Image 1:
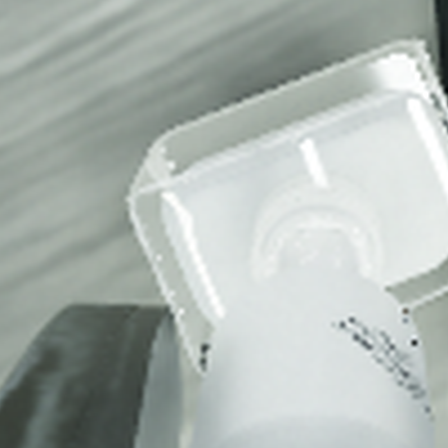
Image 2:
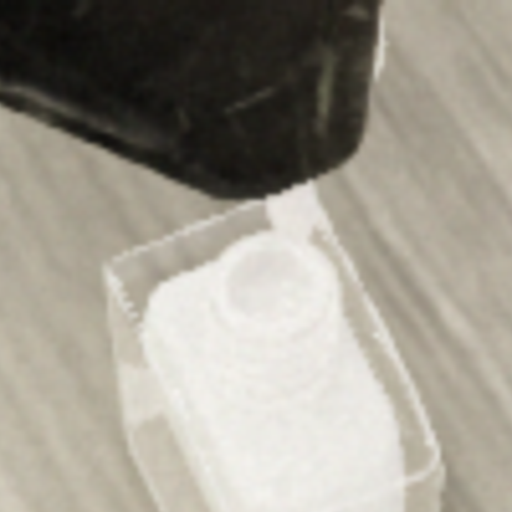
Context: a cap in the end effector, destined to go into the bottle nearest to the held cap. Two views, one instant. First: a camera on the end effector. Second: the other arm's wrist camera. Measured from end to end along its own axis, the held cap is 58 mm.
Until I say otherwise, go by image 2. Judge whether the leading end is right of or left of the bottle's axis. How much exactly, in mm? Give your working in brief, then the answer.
Leading end at (293, 236), bottle at (270, 282)
Gap along the axis ≈ 7.2 mm
Pushed straight in, it lands at (293, 281)
Its miss has a component of 23.5 px right
Scale that way ≈ 11.79 px/mm
Offset = 23.5 / 11.79 = 2.0 mm
Answer: Right, 2.0 mm
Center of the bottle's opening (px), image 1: (318, 267)
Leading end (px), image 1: (318, 265)
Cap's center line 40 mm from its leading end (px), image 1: (313, 434)
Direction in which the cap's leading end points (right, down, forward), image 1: [-0.03, -0.15, 0.99]
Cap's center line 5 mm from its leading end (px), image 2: (291, 203)
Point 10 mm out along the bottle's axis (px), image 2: (269, 220)
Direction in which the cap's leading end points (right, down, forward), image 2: [0.13, 0.35, 0.93]
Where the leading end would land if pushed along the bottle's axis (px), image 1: (317, 245)
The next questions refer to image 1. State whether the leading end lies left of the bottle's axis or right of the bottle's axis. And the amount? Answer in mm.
0.0 mm
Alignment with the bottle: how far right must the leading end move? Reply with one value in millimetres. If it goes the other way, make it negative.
0.0
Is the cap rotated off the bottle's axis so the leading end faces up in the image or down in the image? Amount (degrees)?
Up, 1°
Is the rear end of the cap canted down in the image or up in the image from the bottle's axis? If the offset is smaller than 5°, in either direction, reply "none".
none
